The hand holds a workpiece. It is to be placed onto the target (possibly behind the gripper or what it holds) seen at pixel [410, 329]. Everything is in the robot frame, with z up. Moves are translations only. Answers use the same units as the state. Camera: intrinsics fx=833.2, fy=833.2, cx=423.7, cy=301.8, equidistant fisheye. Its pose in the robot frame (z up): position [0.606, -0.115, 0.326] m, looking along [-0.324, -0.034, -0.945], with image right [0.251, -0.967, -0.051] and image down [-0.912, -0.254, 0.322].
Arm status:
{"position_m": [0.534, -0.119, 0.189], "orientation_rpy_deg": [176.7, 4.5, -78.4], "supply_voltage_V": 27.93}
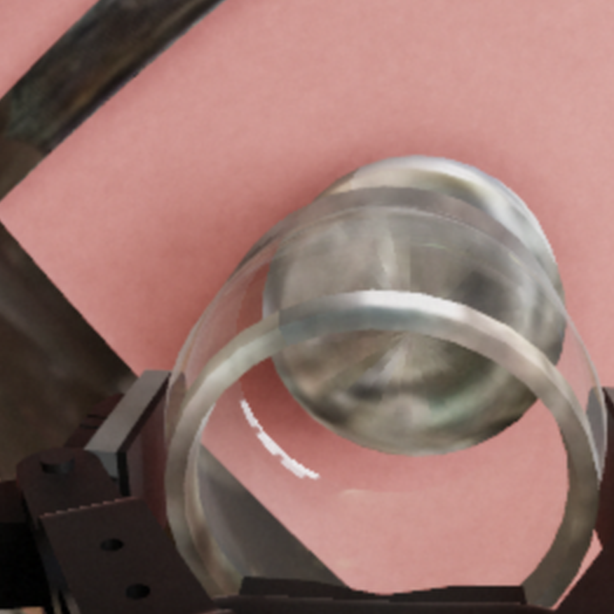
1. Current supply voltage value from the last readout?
27.93 V

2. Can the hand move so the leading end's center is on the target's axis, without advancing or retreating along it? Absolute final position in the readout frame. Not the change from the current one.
[0.539, -0.122, 0.189]
